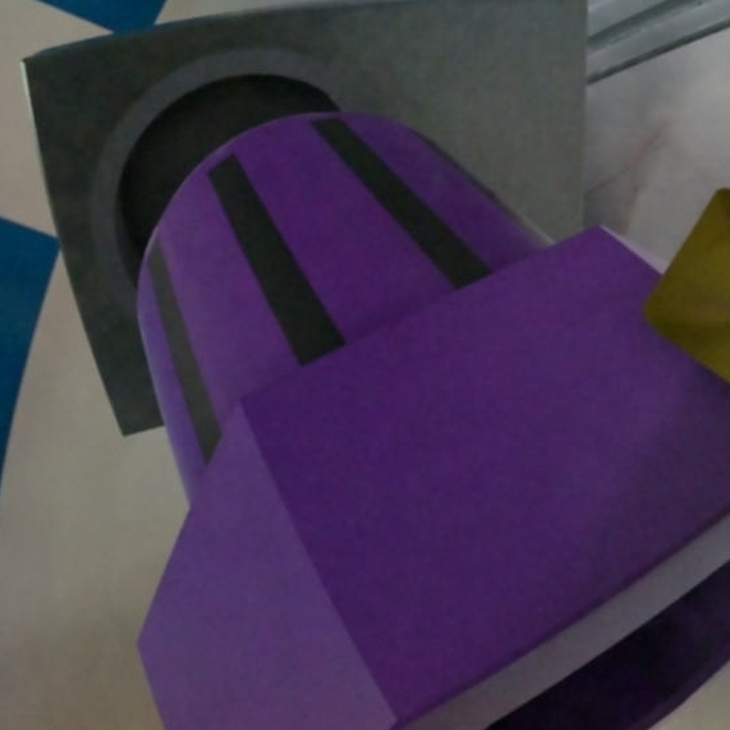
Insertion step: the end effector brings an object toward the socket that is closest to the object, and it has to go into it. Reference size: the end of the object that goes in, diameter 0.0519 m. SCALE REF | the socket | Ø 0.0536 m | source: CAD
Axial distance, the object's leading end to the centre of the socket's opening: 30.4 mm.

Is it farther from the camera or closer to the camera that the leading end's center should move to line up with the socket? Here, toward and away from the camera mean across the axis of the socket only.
Farther
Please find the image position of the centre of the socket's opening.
[253, 216]
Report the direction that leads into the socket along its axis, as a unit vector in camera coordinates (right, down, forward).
[-0.48, -0.43, 0.77]
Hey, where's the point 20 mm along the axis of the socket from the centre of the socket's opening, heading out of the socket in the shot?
[268, 253]
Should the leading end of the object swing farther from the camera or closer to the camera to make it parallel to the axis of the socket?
Farther
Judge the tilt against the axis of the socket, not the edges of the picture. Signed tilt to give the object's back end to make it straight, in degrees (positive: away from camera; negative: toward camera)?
-12°
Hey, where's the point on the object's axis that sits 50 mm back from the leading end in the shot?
[466, 508]
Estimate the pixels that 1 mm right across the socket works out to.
5.2
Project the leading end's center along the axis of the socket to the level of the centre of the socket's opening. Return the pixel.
[272, 202]
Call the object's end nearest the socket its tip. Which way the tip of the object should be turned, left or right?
It should be turned to the right.
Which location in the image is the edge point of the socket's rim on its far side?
[306, 327]
